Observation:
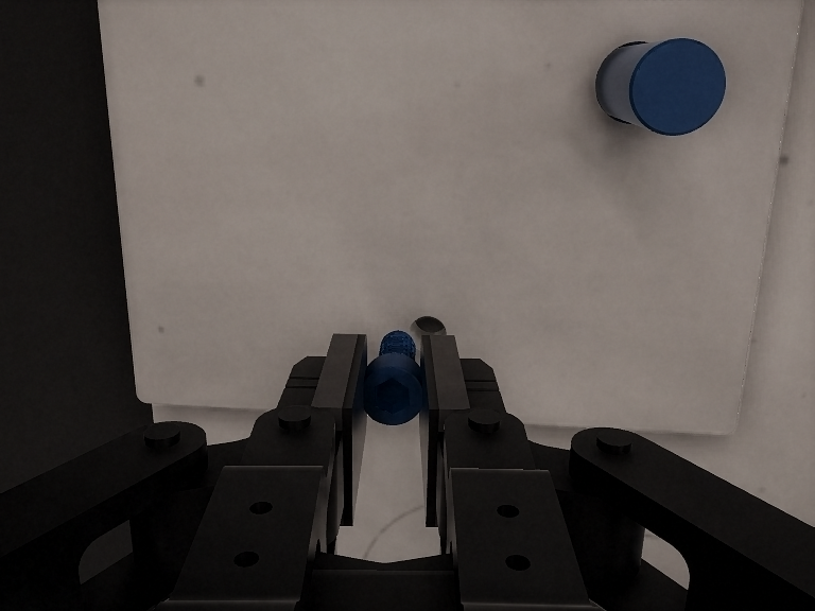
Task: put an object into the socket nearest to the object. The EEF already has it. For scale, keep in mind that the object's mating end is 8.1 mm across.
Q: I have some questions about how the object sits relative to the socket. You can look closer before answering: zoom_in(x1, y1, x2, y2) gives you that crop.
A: zoom_in(330, 280, 490, 440)
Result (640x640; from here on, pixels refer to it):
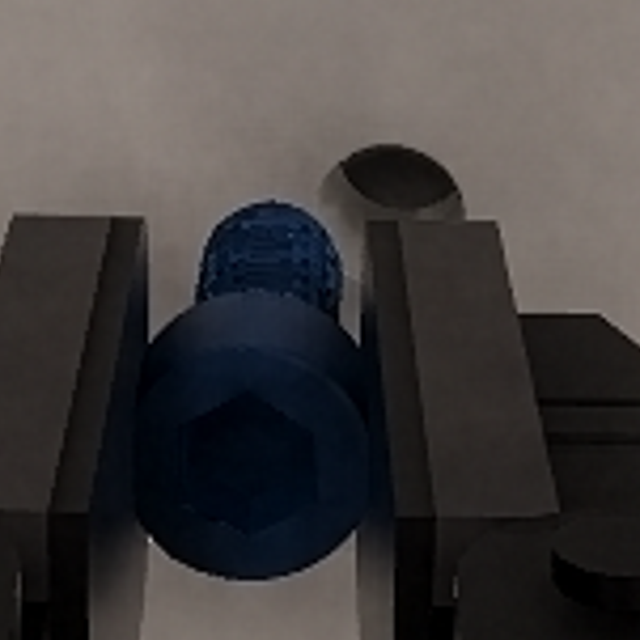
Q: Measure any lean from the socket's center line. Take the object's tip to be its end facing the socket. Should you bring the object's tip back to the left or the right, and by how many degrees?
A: The right, 4°
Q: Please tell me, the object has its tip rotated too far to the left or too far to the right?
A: Too far to the left.
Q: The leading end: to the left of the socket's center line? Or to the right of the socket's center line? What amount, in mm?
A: Left, 6.0 mm
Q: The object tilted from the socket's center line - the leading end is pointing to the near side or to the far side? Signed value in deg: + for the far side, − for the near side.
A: +1
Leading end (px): (271, 268)
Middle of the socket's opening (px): (389, 217)
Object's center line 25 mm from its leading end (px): (250, 441)
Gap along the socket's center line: 9.8 mm
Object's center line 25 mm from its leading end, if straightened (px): (218, 441)
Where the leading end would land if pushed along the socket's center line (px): (289, 212)
